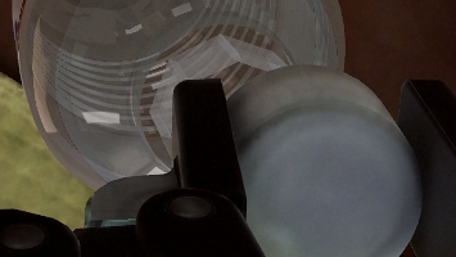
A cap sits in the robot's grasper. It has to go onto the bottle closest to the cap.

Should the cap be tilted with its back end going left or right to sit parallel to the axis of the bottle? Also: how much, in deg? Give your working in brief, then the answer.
Leading end at (300, 157)
10 mm back along its center line: (312, 183)
If it were straight, that would be at (319, 180)
The difference has a component of 6.9 px left
At about 6.73 px/mm, that's 6.9 / 6.73 = 1.0 mm
Its back end leans asin(1.0 / 10) = 6° that way, so its leading end points right
So: right, 6°

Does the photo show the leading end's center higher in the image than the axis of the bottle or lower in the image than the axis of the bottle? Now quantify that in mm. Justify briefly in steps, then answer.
Leading end at (300, 157), bottle at (240, 128)
Gap along the axis ≈ 6.4 mm
Pushed straight on, it lands at (289, 144)
Its miss has a component of 18.0 px down in the image
Scale that way ≈ 6.11 px/mm
Offset = 18.0 / 6.11 = 2.9 mm
So: lower, 2.9 mm

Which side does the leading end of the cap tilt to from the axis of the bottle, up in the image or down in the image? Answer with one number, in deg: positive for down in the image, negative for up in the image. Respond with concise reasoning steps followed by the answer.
Leading end at (300, 157)
10 mm back along its center line: (312, 183)
If it were straight, that would be at (319, 180)
The difference has a component of 2.6 px down in the image
At about 6.62 px/mm, that's 2.6 / 6.62 = 0.4 mm
Its back end leans asin(0.4 / 10) = 2° that way, so its leading end points up in the image
So: -2

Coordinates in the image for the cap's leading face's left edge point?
(202, 159)

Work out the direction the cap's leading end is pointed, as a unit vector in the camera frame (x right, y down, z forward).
[-0.05, -0.22, 0.97]

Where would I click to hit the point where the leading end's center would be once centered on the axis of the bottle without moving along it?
(250, 141)
